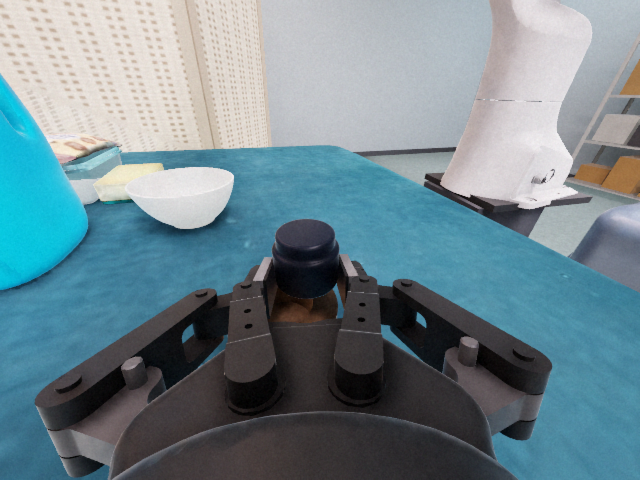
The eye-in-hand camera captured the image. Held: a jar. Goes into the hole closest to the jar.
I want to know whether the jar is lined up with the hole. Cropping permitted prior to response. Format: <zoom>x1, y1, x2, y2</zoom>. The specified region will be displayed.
<zoom>210, 210, 370, 370</zoom>
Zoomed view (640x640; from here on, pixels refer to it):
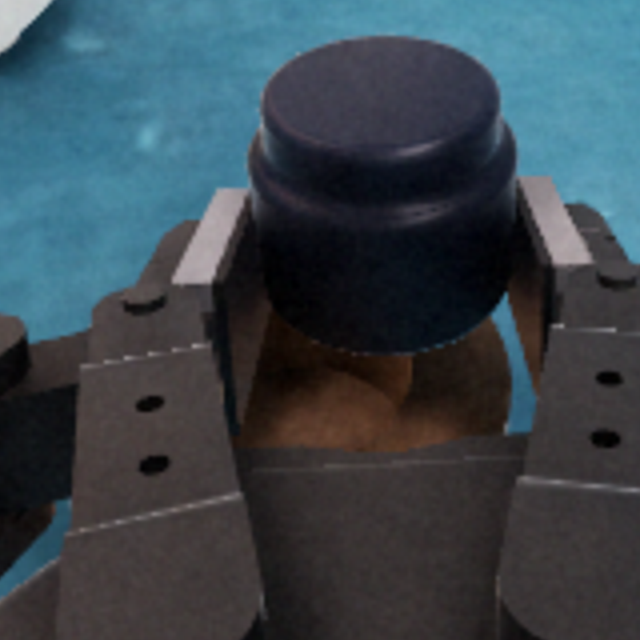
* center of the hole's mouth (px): x=288, y=368
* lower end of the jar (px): x=388, y=271
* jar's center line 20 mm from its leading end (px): x=384, y=170
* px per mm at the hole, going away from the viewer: 4.5
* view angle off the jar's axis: 49°
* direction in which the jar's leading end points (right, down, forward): [0.00, 0.85, 0.53]
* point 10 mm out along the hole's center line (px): x=284, y=323
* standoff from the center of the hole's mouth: 15.9 mm
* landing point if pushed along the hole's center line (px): x=388, y=342
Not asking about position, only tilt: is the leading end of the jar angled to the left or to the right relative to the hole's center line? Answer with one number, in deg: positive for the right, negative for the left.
+1
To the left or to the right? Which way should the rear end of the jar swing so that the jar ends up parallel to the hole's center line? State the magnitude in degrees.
right, 1°
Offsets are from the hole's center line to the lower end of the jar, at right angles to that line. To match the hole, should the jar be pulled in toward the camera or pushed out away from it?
Pulled in
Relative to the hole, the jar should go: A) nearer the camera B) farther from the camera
A
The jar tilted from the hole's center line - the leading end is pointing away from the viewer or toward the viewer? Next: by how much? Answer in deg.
away, 1°
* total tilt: 2°
